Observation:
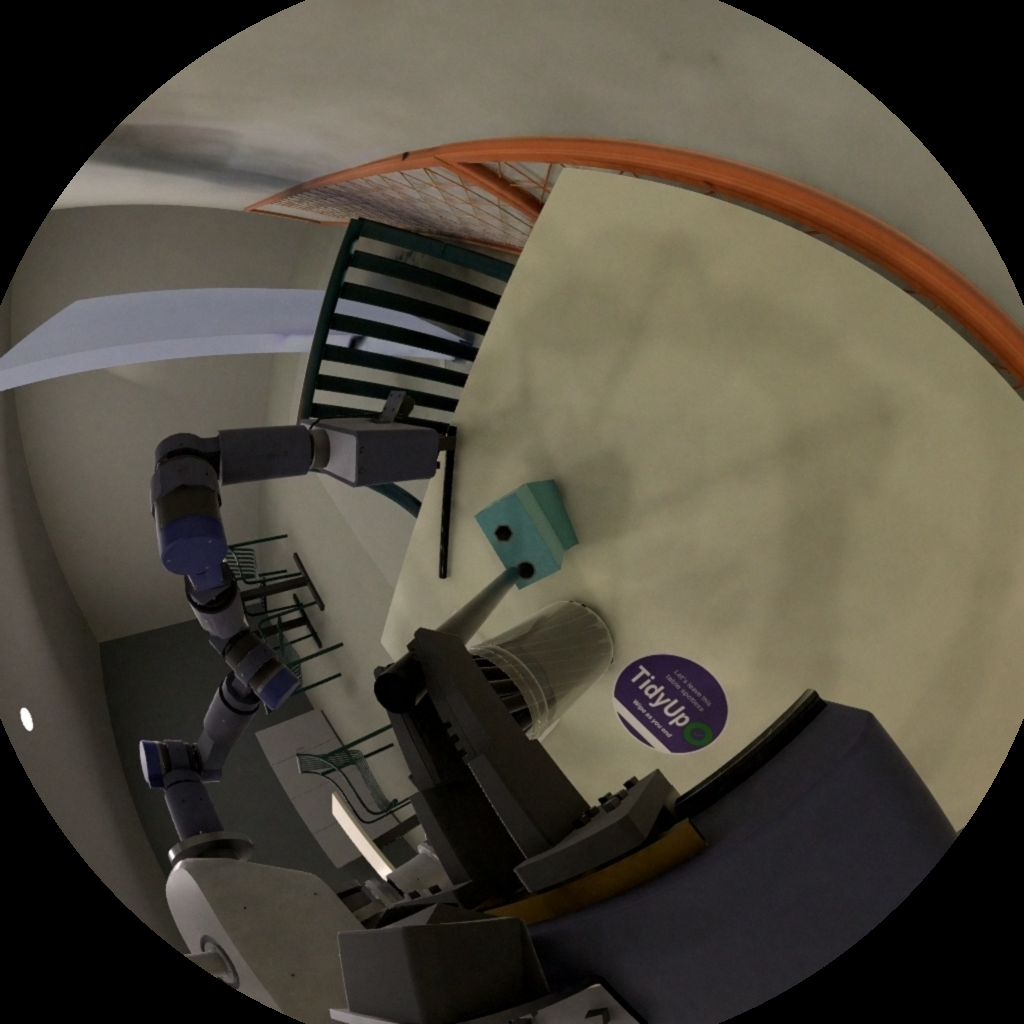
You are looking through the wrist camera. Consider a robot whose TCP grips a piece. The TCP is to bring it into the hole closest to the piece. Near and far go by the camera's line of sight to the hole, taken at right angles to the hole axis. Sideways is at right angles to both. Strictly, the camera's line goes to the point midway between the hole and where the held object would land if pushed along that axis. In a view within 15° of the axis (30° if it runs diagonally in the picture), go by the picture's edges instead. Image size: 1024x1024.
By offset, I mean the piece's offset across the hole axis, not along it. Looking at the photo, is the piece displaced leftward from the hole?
Yes
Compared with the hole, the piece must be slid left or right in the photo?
Right
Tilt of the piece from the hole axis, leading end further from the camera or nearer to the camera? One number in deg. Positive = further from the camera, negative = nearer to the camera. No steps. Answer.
+12.6
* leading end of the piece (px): (512, 574)
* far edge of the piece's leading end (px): (509, 581)
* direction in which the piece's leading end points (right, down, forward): [0.15, 0.01, 0.99]
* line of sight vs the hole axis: 22.7°
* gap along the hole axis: 19 mm
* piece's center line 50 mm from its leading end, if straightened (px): (497, 603)
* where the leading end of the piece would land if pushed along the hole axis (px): (517, 565)
